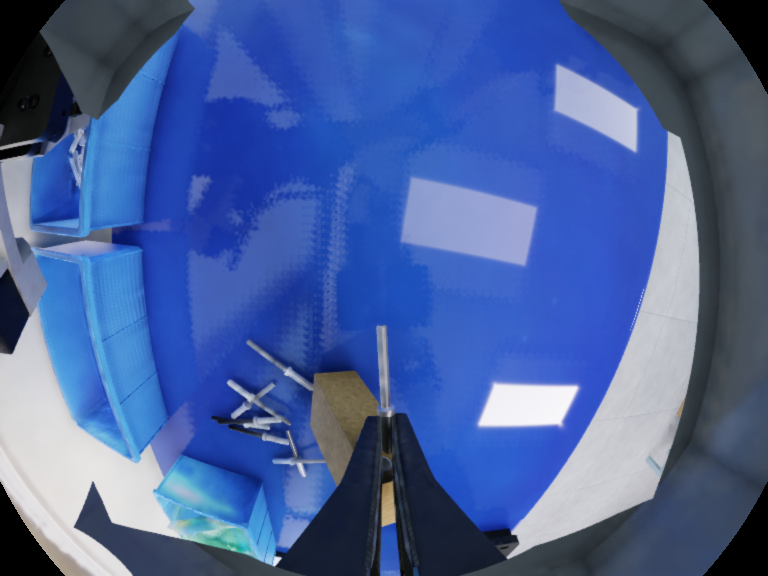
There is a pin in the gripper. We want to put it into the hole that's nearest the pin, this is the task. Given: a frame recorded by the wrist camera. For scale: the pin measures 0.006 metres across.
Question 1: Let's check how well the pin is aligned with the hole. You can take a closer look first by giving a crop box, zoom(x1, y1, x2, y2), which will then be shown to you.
zoom(320, 380, 460, 520)
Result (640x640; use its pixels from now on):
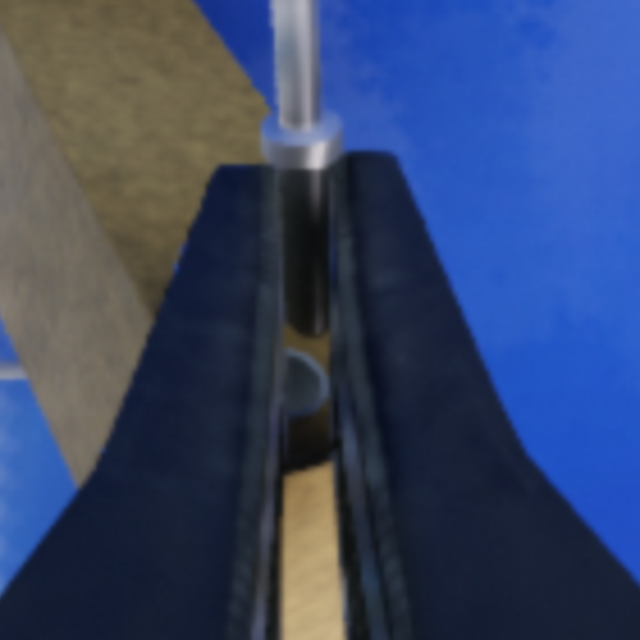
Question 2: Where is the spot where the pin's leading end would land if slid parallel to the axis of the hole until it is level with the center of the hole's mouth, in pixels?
(289, 406)
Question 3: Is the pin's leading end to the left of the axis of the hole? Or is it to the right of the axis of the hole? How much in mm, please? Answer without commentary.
1.3 mm right
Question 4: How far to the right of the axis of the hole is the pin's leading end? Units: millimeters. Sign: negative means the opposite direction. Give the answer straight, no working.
1.3
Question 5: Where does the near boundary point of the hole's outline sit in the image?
(272, 410)
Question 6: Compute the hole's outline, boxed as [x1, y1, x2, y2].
[240, 352, 321, 411]
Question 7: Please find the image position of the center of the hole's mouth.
(281, 381)
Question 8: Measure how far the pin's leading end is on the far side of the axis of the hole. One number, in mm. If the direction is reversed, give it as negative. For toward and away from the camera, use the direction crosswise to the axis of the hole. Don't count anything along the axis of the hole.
-2.6
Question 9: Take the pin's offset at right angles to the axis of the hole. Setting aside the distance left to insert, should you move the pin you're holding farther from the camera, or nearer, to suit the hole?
Farther
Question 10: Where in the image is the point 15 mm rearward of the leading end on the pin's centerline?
(304, 174)
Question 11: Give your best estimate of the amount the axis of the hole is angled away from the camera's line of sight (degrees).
42
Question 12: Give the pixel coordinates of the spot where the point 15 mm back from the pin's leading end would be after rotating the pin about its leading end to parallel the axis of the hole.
(351, 193)
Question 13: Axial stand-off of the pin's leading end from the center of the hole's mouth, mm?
10.1 mm
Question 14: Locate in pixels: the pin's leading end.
(312, 328)
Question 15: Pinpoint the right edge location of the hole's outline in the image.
(321, 391)
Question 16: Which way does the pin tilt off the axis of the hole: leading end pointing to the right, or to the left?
right
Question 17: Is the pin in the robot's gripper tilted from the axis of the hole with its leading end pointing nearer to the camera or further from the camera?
nearer
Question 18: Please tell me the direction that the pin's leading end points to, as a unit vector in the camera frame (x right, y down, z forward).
[0.05, 0.99, 0.12]
